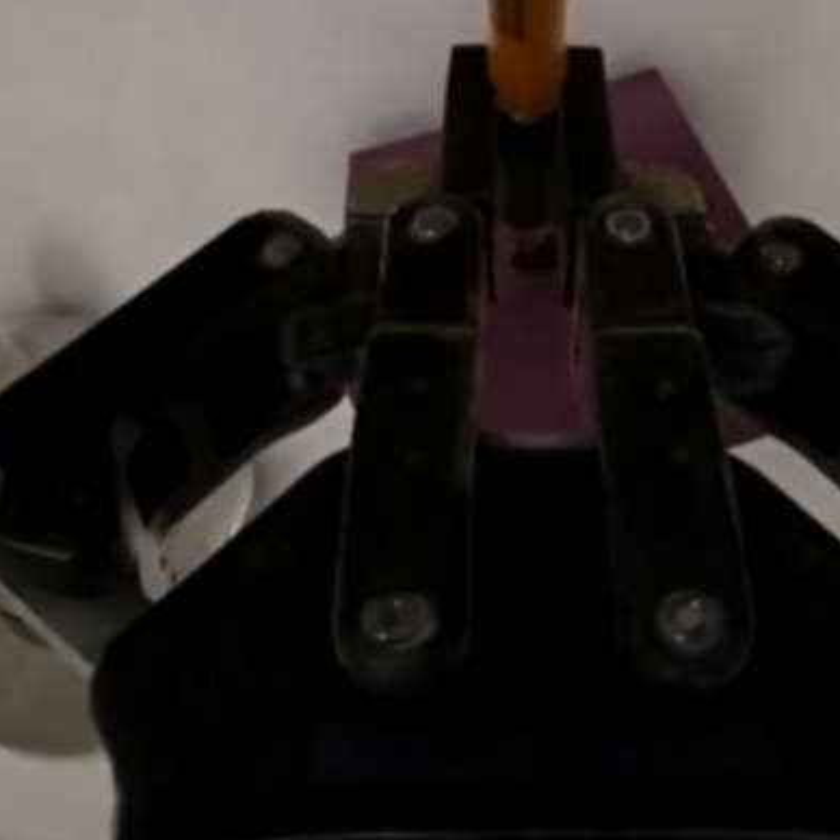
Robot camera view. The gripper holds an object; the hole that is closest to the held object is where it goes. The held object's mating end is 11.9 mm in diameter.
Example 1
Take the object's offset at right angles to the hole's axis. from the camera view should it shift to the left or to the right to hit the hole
to the right

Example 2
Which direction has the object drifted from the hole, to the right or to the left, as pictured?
It has drifted to the left.

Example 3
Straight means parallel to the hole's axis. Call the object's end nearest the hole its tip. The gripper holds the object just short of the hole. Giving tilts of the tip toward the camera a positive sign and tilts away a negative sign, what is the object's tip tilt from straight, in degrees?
-34°

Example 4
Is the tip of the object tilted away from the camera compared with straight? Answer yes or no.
yes

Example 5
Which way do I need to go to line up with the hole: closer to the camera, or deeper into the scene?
Deeper into the scene.

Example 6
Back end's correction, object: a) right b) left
b

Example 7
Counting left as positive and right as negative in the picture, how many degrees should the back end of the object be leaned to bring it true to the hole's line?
8°
